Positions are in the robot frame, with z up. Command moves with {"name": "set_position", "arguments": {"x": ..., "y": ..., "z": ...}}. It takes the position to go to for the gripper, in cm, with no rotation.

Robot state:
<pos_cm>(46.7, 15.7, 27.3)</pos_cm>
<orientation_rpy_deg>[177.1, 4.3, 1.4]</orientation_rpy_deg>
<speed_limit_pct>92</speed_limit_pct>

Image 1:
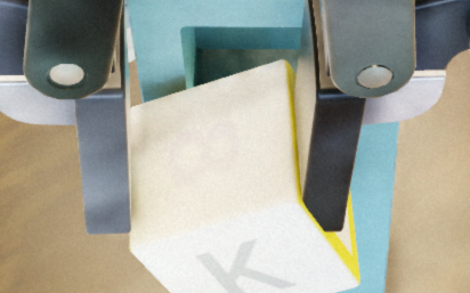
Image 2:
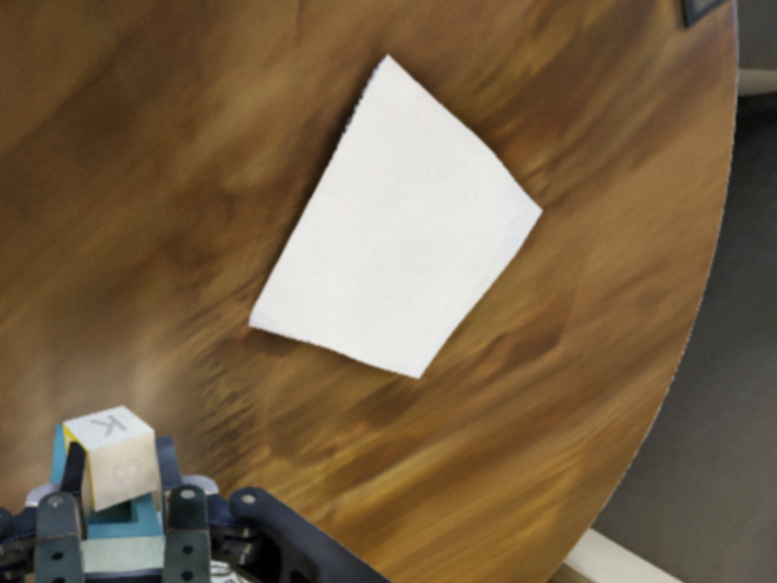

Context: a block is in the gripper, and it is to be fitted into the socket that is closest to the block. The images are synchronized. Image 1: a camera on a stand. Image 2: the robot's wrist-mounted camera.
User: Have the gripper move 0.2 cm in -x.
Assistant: {"name": "set_position", "arguments": {"x": 46.5, "y": 15.7, "z": 27.3}}
